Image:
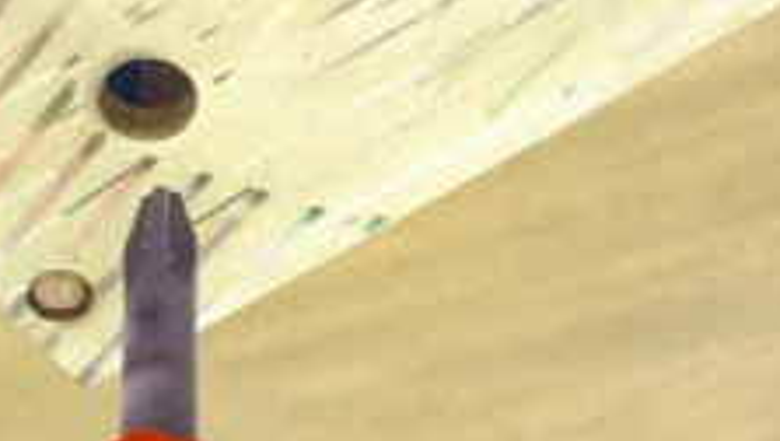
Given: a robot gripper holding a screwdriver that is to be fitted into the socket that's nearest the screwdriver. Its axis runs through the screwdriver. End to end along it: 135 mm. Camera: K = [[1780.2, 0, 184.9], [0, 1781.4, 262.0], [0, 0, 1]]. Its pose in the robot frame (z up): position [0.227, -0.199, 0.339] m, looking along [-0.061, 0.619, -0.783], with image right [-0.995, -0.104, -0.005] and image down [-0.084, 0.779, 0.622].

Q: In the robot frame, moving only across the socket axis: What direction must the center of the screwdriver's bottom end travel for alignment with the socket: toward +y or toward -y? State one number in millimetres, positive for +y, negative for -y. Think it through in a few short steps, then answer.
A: Move to the right ≈ -2.4 mm, along [-1.00, -0.07, 0.00]
Move away from the viewer ≈ 0.0 mm, along [-0.07, 1.00, 0.00]
y: -2.4 × -0.07 + 0.0 × 1.0 = 0.2 mm
Answer: 0.2

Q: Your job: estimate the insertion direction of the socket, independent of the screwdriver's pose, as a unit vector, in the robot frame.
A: [0.00, 0.00, -1.00]

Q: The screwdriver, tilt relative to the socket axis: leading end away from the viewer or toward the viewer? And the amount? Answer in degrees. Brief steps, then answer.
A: Leading end at x=162, y=196
30 mm back along its center line: x=159, y=348
If it were straight, that would be at x=158, y=337
The difference has a component of 10.8 px away from the viewer
At about 6.0 px/mm, that's 10.8 / 6.0 = 1.8 mm
Its back end leans asin(1.8 / 30) = 3° that way, so its leading end points toward the viewer
Answer: 3° toward

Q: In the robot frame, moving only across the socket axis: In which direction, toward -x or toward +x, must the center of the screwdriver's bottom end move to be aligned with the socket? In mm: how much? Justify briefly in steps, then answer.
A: Move to the right ≈ -2.4 mm, along [-1.00, -0.07, 0.00]
Move away from the viewer ≈ 0.0 mm, along [-0.07, 1.00, 0.00]
x: -2.4 × -1.0 + 0.0 × -0.07 = 2.4 mm
Answer: 2.4 mm +x

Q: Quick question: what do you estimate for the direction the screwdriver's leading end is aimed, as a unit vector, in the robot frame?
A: [0.01, -0.06, -1.00]
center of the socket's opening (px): x=148, y=101
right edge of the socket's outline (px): x=197, y=102
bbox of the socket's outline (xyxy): [99, 59, 197, 141]
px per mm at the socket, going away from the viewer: 5.6
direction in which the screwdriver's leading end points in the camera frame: [0.00, -0.67, 0.74]
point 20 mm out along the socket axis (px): x=145, y=179
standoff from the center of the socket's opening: 23.8 mm
